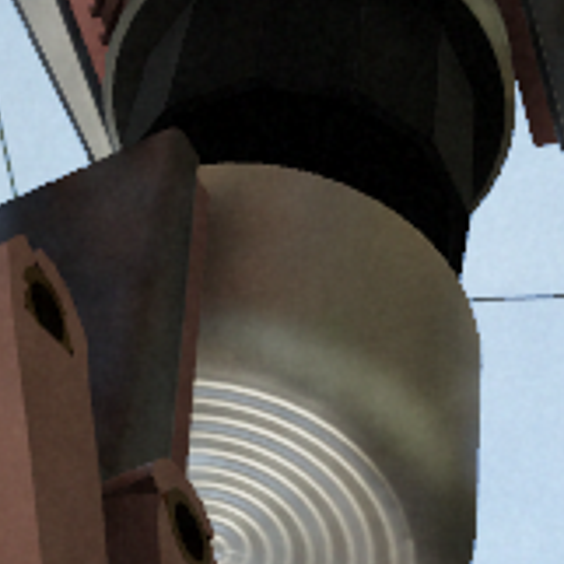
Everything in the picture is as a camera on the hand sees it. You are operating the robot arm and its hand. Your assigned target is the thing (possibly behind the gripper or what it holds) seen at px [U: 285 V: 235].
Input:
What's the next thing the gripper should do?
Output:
Tilt the held part's rear end 4 degrees right, pivoting on its leading end. Move the held part 1.8 mm closer to the camera. Then guide it straight on.

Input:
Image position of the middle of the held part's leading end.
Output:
(263, 344)

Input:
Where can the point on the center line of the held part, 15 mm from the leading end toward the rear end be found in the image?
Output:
(237, 438)

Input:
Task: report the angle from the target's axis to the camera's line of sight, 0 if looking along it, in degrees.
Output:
34

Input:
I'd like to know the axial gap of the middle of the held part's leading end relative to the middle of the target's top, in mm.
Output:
17.6

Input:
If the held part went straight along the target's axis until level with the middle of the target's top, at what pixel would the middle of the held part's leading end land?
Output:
(279, 248)
